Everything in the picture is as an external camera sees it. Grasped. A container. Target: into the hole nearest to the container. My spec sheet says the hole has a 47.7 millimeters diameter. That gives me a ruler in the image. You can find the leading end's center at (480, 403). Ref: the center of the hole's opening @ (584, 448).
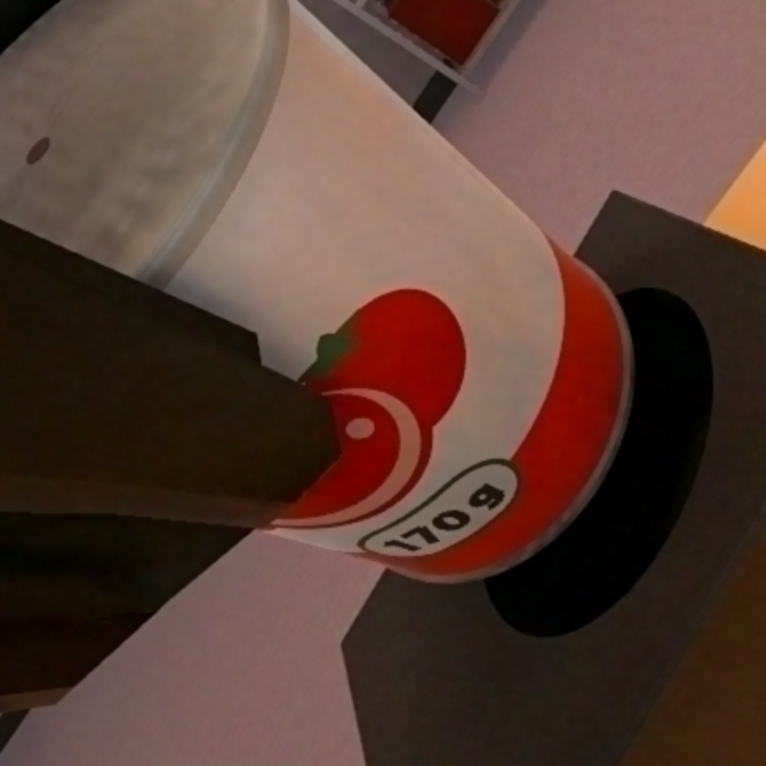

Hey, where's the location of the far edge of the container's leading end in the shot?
(375, 351)
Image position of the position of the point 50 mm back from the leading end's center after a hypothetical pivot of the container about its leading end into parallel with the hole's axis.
(68, 220)
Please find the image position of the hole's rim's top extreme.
(655, 287)
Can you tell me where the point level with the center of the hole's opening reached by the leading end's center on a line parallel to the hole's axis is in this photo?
(558, 437)
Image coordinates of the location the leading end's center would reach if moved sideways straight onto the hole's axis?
(503, 412)
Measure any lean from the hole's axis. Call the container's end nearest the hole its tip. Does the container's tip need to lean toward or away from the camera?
It needs to lean toward the camera.
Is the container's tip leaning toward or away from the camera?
It's leaning away from the camera.
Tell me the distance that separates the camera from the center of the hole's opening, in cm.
11.5 cm
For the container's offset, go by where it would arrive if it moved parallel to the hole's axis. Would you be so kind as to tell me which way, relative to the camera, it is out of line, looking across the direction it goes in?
Away from the camera
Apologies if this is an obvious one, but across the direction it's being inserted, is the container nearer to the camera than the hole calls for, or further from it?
further
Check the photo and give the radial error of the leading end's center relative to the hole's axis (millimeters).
7 mm
